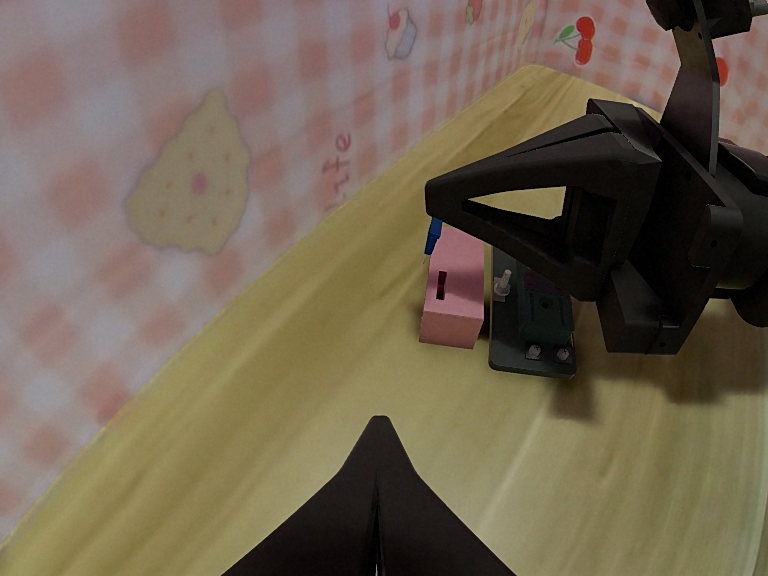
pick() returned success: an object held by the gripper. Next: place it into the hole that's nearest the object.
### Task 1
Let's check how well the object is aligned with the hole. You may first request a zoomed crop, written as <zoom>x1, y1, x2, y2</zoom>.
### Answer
<zoom>340, 200, 480, 340</zoom>
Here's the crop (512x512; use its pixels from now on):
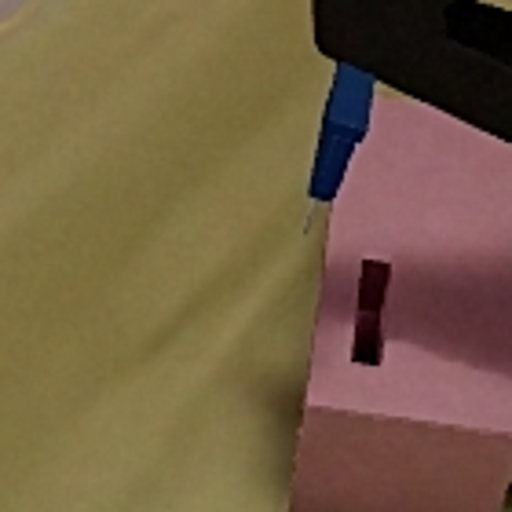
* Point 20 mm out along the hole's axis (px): [391, 208]
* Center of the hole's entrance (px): [371, 311]
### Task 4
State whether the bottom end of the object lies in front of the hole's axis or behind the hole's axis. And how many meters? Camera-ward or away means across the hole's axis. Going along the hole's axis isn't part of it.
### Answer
0.0078 m in front
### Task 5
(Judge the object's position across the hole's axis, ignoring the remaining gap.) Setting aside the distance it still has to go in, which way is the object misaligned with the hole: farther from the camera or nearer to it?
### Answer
Nearer
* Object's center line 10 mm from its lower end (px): [335, 133]
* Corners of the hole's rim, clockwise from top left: [362, 258], [391, 262], [381, 366], [350, 362]
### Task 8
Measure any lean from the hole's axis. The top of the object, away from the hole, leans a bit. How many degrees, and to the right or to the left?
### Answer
10° to the right
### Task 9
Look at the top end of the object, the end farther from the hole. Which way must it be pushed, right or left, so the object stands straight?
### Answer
Left
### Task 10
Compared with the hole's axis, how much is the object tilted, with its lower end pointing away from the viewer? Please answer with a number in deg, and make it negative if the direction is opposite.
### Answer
-7
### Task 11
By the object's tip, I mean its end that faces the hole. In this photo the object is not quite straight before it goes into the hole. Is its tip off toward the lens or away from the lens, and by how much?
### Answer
Toward the lens, 7°
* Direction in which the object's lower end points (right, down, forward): [-0.20, 0.69, 0.70]
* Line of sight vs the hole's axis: 41°
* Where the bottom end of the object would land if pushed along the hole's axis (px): [293, 343]
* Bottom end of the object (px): [312, 198]
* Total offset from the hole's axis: 0.0124 m
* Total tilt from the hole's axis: 12°
